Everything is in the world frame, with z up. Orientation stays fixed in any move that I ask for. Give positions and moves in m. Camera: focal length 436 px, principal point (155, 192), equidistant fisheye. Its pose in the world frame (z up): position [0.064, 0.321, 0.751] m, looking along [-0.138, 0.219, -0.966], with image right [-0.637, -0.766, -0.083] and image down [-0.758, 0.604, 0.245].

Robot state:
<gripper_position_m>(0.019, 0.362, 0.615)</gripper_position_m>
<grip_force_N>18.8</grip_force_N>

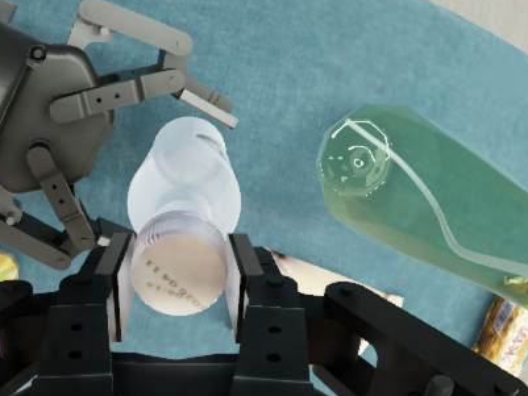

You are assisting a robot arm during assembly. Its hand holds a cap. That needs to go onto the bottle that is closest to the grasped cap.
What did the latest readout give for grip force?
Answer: 18.8 N
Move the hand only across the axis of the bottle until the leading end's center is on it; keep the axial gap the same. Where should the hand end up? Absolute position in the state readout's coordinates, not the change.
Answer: (0.019, 0.363, 0.615)
